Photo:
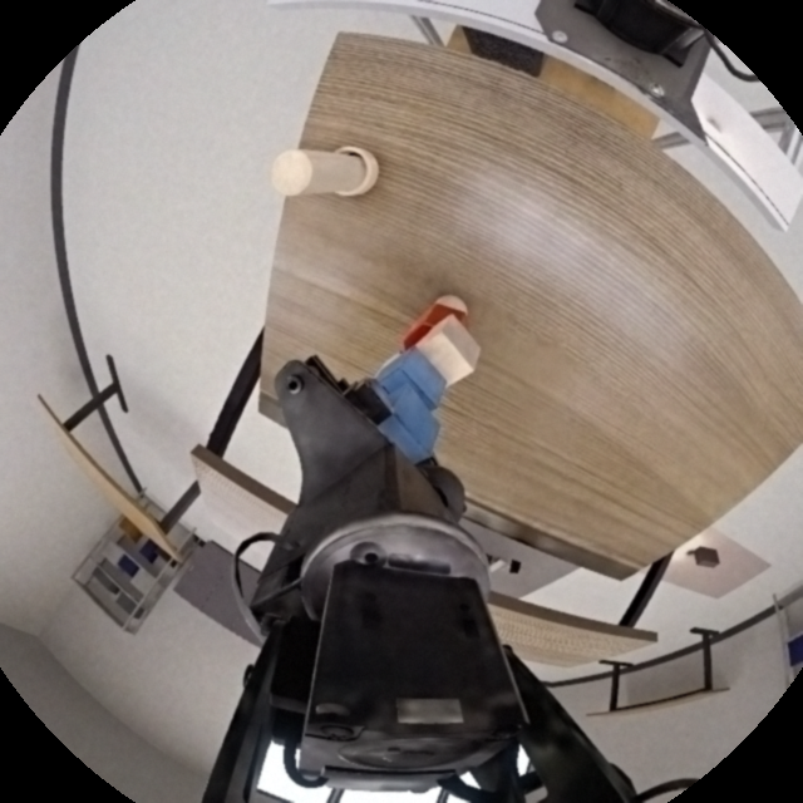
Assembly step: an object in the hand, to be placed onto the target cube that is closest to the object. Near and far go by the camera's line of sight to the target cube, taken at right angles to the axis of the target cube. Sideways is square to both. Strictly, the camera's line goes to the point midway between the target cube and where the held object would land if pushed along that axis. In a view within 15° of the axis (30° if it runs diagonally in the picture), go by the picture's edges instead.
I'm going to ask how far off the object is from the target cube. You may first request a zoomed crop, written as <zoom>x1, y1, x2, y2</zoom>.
<zoom>320, 350, 460, 490</zoom>
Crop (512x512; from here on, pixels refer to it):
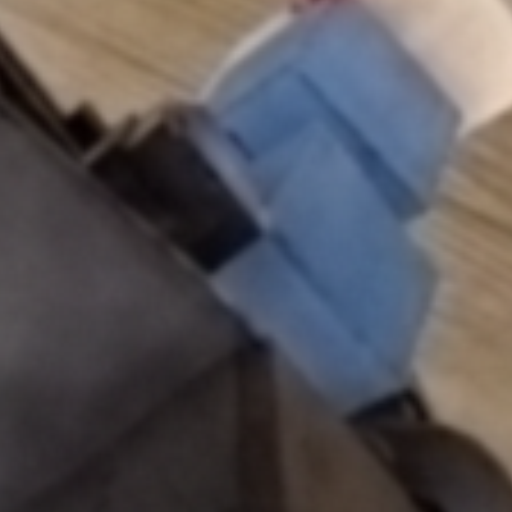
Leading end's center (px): [302, 246]
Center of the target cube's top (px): [290, 184]
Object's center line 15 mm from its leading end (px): [273, 299]
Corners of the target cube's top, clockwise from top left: [157, 158], [292, 59], [432, 212], [289, 293]
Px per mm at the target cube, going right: 6.8
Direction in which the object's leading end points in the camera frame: [0.26, -0.43, 0.86]
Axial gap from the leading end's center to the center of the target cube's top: 6.4 mm
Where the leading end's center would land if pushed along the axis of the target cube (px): [315, 220]

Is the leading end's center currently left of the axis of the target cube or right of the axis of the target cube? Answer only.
Right

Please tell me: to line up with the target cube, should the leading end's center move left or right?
Left

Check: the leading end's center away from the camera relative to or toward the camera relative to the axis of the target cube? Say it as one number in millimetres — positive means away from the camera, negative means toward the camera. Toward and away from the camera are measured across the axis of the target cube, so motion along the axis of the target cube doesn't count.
3.9

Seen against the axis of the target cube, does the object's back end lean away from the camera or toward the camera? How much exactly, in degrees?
10° toward
